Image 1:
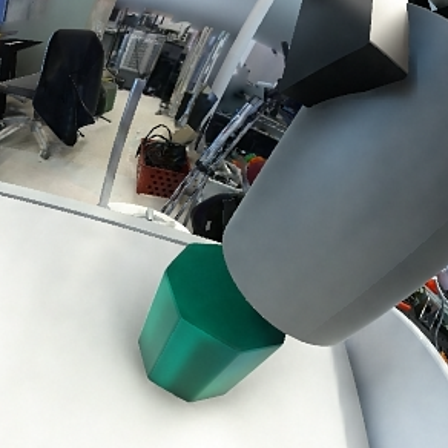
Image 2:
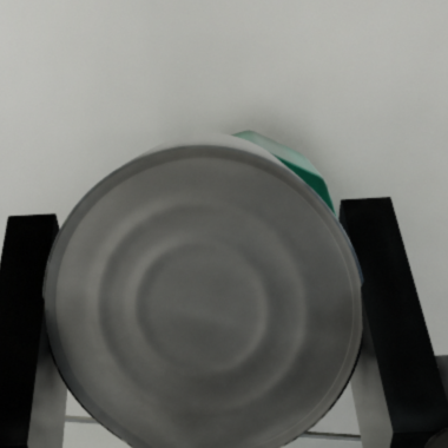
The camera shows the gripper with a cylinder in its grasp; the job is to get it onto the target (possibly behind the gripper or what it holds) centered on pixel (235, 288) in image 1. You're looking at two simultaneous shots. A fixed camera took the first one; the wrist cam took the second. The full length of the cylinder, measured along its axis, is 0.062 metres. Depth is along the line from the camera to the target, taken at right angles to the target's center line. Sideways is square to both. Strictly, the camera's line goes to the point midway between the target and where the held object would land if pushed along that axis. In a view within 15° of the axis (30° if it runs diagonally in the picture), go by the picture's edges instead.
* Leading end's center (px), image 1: (295, 272)
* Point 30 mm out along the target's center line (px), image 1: (292, 206)
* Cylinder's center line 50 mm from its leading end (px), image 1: (435, 120)
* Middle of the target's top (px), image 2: (251, 240)
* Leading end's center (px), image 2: (207, 237)
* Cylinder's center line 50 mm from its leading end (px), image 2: (202, 289)
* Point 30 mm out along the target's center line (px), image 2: (260, 276)
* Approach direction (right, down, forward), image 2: [0.06, -0.14, 0.99]
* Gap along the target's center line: 15.2 mm
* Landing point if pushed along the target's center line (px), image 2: (207, 222)
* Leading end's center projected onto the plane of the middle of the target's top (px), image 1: (266, 306)
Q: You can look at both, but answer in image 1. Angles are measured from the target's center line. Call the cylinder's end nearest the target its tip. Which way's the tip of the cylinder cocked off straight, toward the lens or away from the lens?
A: Away
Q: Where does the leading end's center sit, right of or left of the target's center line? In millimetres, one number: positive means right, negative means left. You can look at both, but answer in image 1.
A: 10.4
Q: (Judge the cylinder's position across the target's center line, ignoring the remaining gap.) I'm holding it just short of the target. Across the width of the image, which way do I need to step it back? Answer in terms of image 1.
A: To the left.
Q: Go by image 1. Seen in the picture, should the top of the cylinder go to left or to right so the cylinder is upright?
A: left
